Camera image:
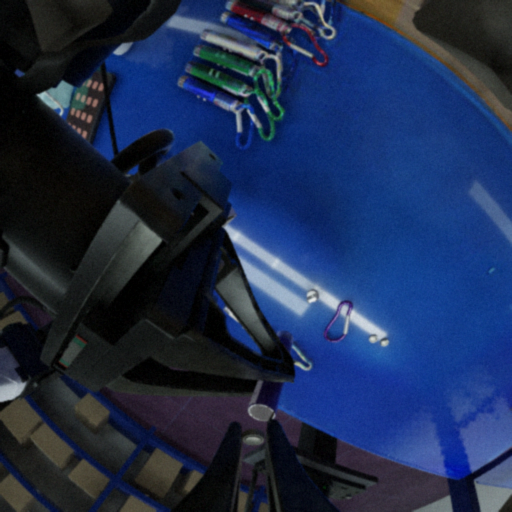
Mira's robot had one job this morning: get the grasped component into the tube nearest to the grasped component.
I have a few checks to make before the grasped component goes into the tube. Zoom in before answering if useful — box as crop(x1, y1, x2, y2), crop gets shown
crop(200, 360, 300, 460)
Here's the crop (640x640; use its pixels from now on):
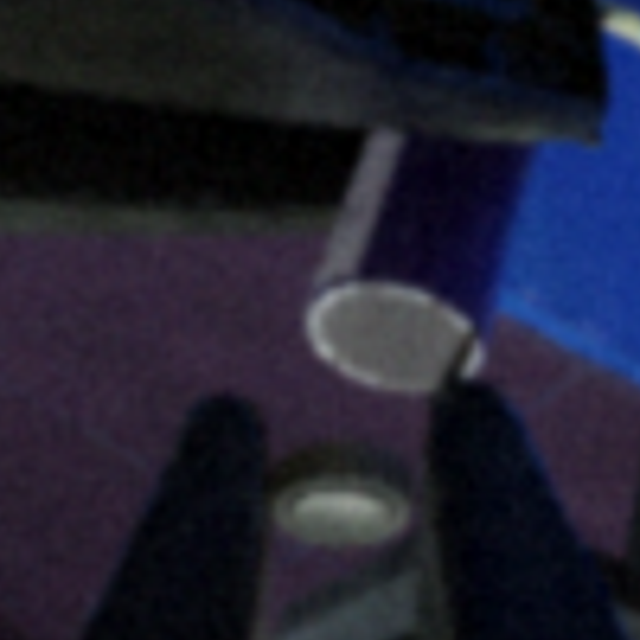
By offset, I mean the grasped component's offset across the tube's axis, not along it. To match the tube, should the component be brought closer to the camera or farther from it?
Farther
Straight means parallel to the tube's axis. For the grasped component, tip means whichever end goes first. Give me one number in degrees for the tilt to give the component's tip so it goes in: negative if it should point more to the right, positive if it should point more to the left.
-14°
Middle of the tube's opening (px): (393, 338)
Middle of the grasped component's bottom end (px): (342, 475)
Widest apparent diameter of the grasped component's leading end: 141 px
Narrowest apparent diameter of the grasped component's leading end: 73 px
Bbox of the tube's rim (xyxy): [318, 290, 470, 384]
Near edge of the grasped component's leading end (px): (353, 438)
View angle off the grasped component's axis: 55°
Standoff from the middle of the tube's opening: 13.2 mm
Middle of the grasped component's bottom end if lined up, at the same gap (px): (342, 487)
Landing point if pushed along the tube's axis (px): (394, 326)
